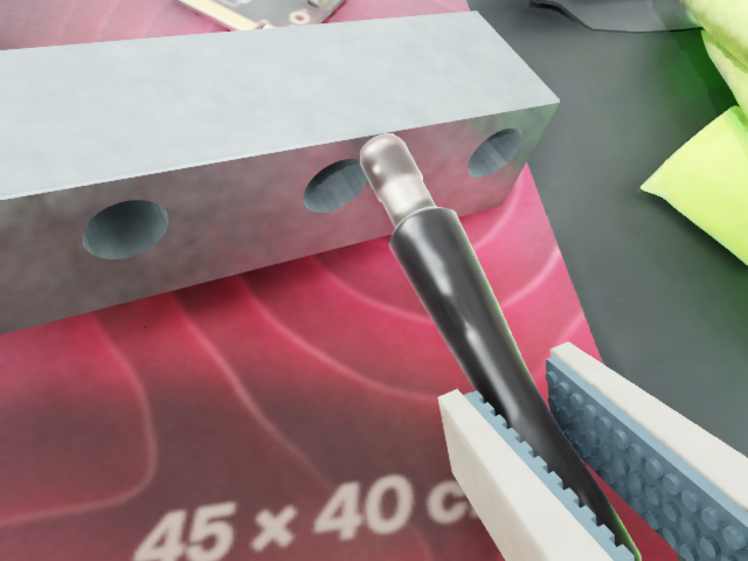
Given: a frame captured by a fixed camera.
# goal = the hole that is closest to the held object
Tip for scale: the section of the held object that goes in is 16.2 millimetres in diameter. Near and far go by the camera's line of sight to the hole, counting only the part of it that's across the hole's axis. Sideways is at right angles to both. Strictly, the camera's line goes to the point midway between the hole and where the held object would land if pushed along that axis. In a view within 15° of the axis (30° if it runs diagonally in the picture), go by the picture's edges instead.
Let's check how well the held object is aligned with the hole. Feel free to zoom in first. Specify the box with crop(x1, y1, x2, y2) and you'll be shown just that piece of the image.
crop(220, 0, 660, 440)
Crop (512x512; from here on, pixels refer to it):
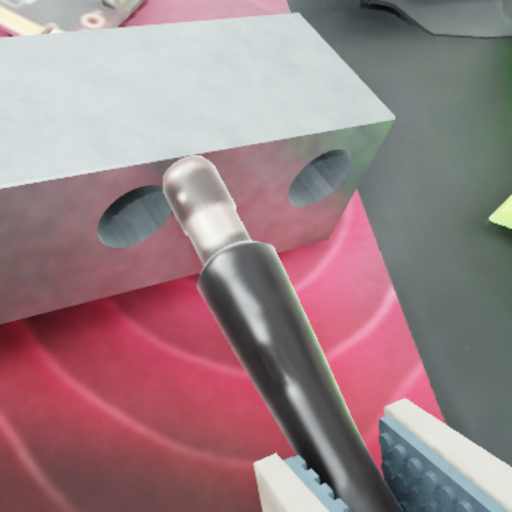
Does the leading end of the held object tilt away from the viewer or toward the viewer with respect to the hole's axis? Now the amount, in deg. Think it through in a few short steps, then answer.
If it were straight, the held object would be seen about 54° from end-on
It's seen about 60° from end-on
Its tail end leans 60 - 54 = 6° away from the viewer, so its leading end points toward the viewer
Answer: 6° toward
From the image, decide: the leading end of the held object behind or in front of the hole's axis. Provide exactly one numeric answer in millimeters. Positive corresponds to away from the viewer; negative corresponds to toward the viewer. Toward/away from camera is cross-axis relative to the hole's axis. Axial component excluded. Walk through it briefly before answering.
Leading end at (184, 170), hole at (135, 217)
Gap along the axis ≈ 2.7 mm
Pushed straight in, it lands at (177, 161)
Its miss has a component of 21.8 px toward the viewer
Scale that way ≈ 2.91 px/mm
Offset = 21.8 / 2.91 = 7.5 mm
Answer: -7.5
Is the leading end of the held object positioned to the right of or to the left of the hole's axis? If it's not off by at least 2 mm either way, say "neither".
right
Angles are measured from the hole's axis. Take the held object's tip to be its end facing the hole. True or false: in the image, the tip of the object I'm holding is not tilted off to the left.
True
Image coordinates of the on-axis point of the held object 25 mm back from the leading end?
(238, 275)
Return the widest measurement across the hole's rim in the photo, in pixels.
86
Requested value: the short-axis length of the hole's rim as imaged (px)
50
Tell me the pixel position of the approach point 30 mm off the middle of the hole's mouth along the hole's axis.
(206, 326)
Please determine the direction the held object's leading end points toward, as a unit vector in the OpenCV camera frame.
[-0.40, -0.85, 0.35]
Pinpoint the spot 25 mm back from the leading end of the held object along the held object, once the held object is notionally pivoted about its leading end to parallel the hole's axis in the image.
(249, 261)
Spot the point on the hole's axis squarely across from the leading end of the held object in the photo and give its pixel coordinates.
(141, 226)
